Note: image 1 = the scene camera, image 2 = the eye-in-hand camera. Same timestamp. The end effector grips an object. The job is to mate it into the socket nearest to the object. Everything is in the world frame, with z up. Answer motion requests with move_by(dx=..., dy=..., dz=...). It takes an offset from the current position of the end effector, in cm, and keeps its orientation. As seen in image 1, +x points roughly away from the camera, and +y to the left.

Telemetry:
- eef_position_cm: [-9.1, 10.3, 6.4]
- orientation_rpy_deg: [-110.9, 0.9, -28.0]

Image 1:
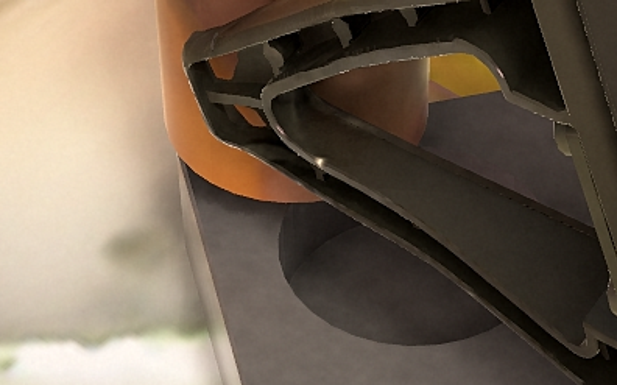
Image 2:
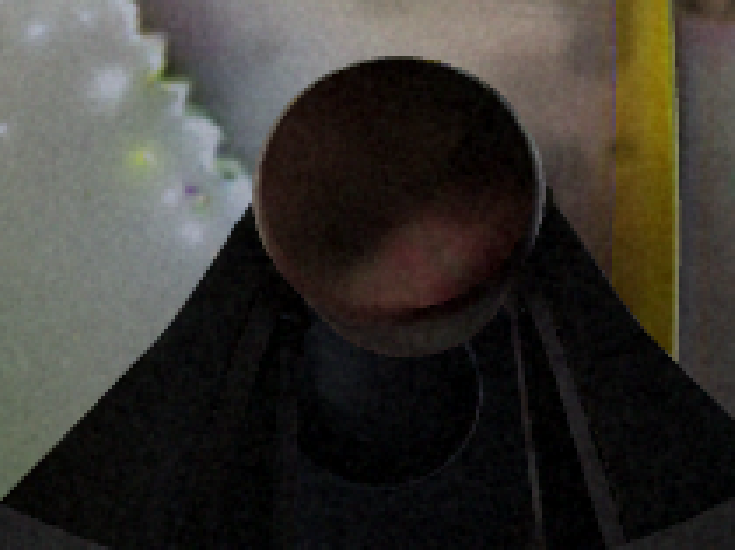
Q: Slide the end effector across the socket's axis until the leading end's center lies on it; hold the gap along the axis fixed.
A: move_by(dx=-1.6, dy=-1.6, dz=0.0)
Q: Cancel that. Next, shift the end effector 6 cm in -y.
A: move_by(dx=0.0, dy=-6.0, dz=0.0)
